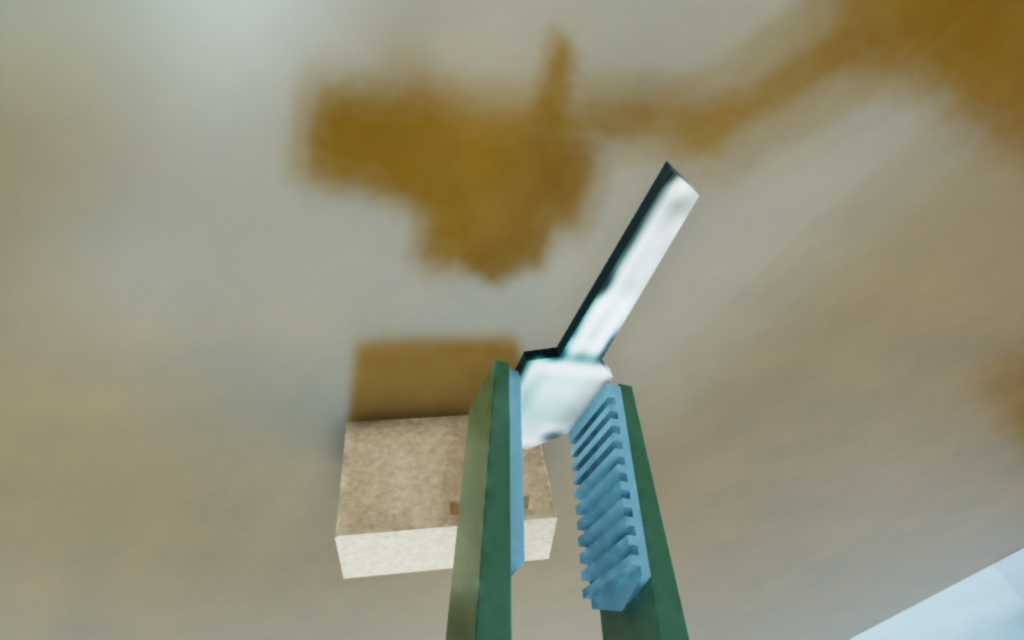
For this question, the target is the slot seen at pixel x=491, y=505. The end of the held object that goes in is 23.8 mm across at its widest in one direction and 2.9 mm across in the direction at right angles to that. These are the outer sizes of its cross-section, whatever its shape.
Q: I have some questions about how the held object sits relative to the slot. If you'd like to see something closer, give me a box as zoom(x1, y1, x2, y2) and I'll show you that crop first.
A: zoom(230, 130, 730, 630)
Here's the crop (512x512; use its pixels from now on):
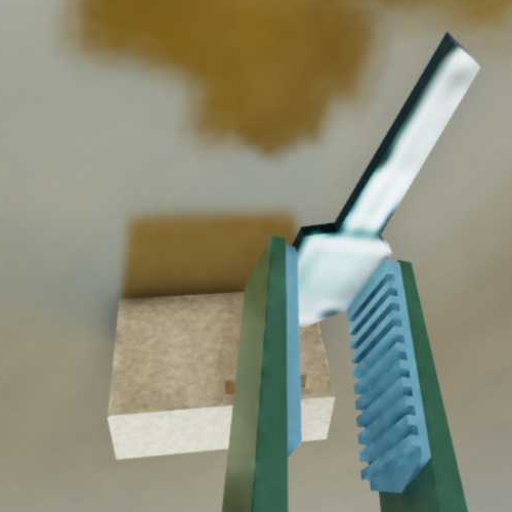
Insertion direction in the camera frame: [-0.07, 0.78, 0.62]
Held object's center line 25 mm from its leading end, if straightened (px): (305, 258)
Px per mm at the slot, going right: 3.2
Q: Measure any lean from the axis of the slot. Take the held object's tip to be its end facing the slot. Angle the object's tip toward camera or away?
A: toward
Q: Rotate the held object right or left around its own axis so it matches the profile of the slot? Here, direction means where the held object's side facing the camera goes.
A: Left
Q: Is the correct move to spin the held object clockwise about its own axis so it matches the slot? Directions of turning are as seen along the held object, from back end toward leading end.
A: Yes
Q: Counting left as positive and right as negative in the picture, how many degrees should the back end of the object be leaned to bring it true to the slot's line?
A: 14°
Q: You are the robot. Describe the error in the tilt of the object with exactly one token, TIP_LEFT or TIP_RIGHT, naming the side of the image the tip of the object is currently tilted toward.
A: TIP_LEFT
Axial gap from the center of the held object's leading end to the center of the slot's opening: 30.6 mm
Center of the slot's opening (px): (267, 384)
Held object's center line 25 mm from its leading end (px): (329, 268)
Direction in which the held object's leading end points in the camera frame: [-0.31, 0.68, 0.66]
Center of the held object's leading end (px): (297, 322)
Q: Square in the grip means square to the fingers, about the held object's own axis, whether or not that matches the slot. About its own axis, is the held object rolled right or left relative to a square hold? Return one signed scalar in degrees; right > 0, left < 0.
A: +8
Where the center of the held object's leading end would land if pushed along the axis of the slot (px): (289, 386)
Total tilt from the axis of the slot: 15°
